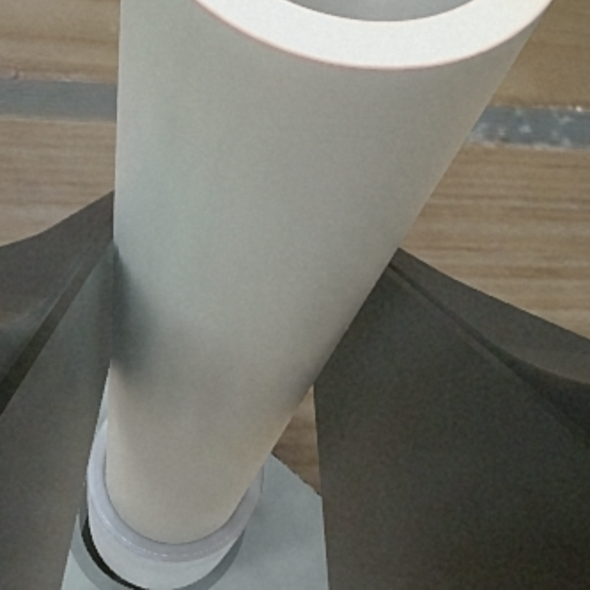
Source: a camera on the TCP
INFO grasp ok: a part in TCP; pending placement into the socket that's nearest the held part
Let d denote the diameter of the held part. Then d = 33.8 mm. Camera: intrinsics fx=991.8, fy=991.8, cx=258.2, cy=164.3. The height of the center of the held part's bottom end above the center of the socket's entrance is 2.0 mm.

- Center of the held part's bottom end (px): (163, 511)
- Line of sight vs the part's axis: 10.8°
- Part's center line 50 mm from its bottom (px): (179, 459)
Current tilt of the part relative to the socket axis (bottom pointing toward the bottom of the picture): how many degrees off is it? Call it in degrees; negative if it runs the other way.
-2.2
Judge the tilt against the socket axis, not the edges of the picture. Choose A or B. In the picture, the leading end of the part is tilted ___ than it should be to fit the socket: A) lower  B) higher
B
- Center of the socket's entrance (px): (157, 509)
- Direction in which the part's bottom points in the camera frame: [-0.14, 0.49, 0.86]
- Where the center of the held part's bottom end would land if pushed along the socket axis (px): (163, 513)
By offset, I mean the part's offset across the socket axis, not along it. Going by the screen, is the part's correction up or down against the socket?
The correction is up on the screen.
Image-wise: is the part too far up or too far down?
Too far down
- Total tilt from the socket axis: 2.2°
